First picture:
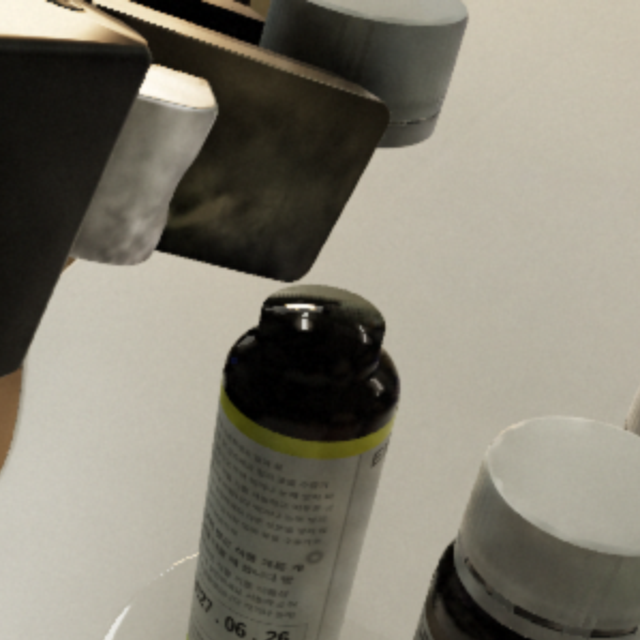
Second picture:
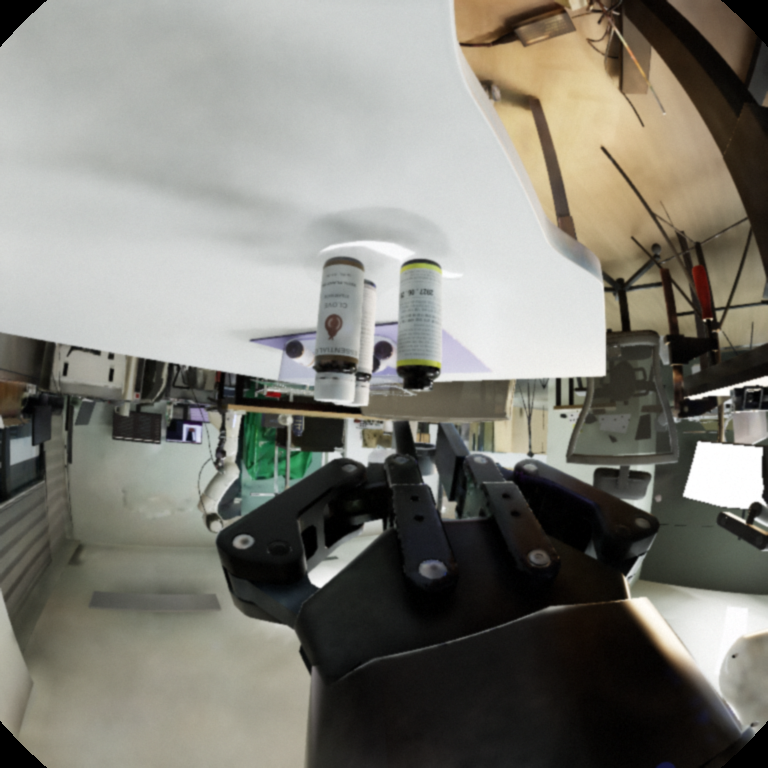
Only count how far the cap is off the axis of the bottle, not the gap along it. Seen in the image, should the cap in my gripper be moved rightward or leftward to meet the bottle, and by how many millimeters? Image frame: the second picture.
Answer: Leftward, 1.7 mm
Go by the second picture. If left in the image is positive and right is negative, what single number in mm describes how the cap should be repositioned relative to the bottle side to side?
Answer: +1.7 mm
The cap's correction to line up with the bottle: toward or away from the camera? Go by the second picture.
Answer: Away
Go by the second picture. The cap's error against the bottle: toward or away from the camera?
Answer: Toward
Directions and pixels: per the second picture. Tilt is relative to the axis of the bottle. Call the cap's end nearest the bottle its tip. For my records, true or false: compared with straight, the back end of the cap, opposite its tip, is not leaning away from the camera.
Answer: False
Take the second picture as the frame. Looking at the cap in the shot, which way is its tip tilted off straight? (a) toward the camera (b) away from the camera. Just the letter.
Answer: a
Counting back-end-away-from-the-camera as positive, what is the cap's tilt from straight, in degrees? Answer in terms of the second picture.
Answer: 6.4 degrees
